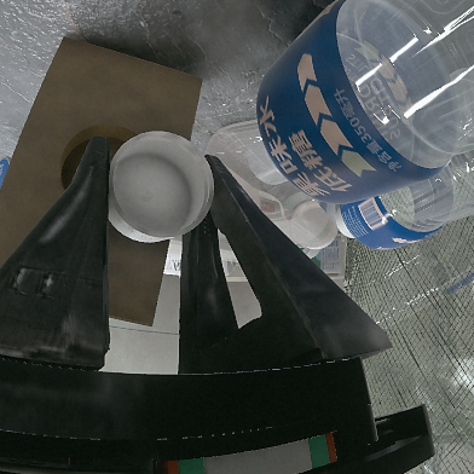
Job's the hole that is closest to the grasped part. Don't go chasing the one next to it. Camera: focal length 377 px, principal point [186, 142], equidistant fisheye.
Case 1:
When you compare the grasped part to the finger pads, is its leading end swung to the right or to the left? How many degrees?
3° right
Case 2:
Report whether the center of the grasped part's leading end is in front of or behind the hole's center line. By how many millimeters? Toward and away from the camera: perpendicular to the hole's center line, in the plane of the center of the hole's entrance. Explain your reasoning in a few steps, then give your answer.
Leading end at [147, 197], hole at [108, 168]
Gap along the axis ≈ 14.4 mm
Pushed straight in, it lands at [140, 206]
Its miss has a component of 21.8 px toward the viewer
Scale that way ≈ 2.63 px/mm
Offset = 21.8 / 2.63 = 8.3 mm
Final answer: 8.3 mm in front
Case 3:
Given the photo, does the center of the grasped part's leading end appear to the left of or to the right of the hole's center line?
Right
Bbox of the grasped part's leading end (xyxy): [101, 153, 190, 242]
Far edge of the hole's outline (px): [127, 128]
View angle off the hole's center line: 19°
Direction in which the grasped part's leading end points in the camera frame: [-0.31, 0.33, 0.89]
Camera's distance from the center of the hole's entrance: 13.9 cm
